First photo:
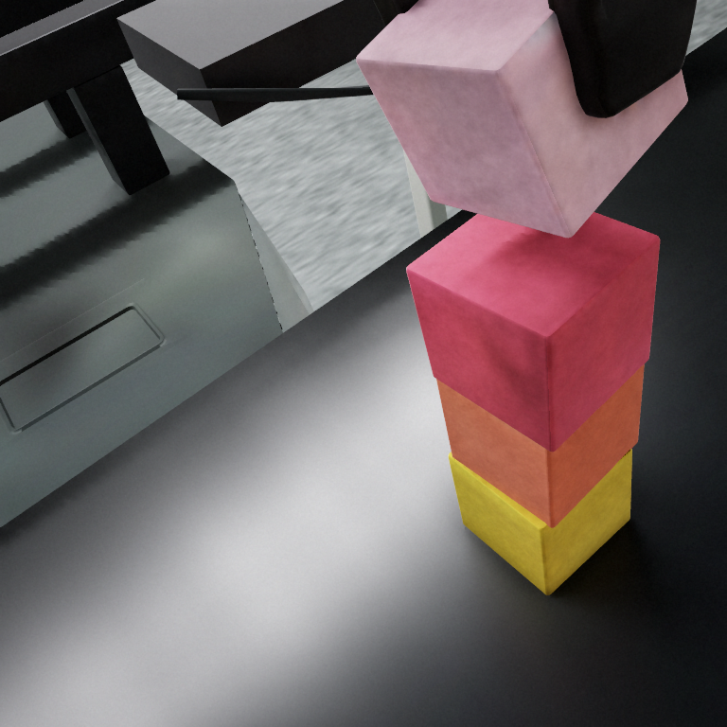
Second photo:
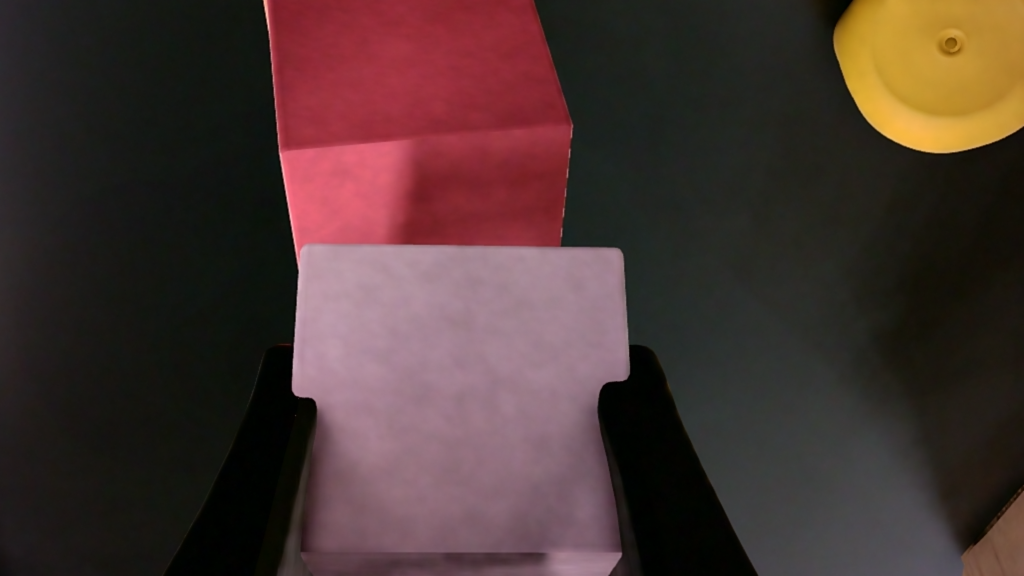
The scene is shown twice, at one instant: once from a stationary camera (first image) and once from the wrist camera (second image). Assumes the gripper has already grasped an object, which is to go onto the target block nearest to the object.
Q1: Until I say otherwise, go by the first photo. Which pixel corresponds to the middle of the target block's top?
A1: (529, 251)
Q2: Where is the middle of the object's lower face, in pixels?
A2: (552, 155)
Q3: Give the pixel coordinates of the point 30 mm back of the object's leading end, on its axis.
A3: (494, 10)
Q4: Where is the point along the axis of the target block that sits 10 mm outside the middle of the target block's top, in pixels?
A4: (525, 210)
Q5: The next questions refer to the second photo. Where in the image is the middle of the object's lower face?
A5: (459, 306)
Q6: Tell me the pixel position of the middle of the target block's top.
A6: (432, 231)
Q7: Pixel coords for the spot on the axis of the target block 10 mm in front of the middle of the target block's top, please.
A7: (442, 289)
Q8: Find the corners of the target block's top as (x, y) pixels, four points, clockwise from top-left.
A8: (277, 151), (577, 121), (558, 295), (306, 325)
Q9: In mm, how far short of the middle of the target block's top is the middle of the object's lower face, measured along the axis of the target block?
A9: 18 mm
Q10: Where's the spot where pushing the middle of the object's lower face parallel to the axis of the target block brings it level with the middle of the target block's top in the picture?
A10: (438, 195)
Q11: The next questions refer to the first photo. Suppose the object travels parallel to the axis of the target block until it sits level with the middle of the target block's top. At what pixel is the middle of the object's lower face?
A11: (555, 234)
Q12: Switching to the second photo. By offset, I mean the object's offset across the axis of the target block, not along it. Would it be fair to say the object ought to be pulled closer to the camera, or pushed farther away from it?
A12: pushed
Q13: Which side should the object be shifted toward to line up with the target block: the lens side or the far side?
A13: the far side
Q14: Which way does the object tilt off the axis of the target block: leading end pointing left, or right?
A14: Right
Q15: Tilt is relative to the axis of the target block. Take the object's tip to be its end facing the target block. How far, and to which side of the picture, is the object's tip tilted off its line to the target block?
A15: 10° to the right
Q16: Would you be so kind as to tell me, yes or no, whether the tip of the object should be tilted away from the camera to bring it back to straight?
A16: Yes
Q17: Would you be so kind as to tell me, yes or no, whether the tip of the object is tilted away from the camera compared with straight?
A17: No
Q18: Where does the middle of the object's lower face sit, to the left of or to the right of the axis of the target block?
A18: Right
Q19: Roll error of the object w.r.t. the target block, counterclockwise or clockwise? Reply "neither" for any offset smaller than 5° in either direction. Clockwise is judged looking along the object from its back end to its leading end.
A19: neither
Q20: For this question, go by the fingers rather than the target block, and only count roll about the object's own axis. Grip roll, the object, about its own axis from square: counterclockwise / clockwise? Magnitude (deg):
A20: Clockwise, 1°
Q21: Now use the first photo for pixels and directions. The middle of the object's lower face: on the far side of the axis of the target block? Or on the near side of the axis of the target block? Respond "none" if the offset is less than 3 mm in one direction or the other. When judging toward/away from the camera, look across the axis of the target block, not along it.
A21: Far side
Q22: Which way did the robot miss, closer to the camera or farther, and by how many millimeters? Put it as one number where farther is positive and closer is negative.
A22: +5 mm
